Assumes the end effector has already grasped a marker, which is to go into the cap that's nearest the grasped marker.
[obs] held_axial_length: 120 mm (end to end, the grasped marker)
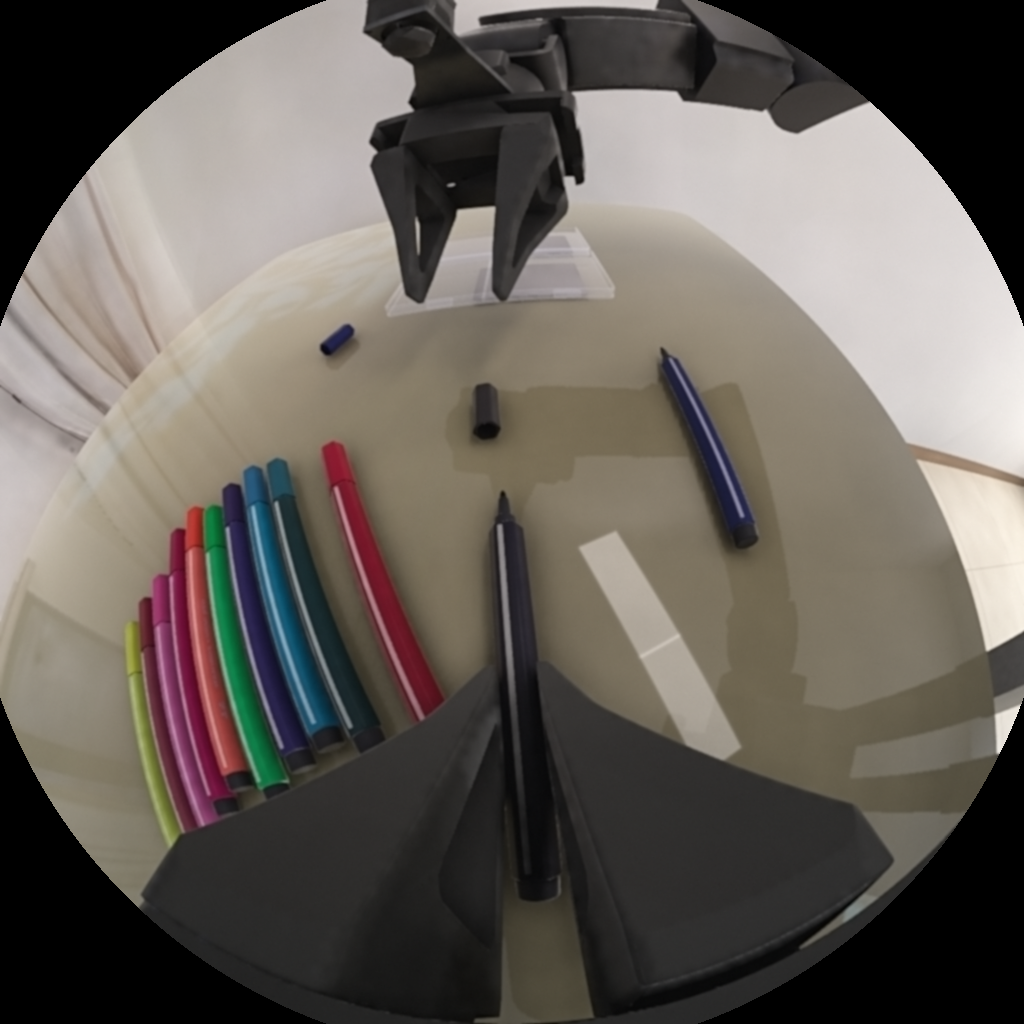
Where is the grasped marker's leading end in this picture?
[502, 490]

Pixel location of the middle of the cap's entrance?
[486, 430]

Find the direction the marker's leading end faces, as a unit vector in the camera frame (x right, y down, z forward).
[-0.08, -0.75, 0.66]

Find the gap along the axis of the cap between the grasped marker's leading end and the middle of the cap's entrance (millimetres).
31.0 mm

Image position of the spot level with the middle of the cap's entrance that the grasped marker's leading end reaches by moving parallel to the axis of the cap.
[497, 429]

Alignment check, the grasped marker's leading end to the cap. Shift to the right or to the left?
left

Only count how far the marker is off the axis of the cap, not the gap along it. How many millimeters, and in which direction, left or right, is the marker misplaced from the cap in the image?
4.2 mm, right

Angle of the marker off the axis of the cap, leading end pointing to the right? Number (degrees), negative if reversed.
0

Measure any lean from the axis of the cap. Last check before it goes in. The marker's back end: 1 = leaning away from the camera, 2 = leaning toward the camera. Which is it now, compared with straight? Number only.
2

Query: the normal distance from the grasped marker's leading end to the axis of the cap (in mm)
4.2 mm
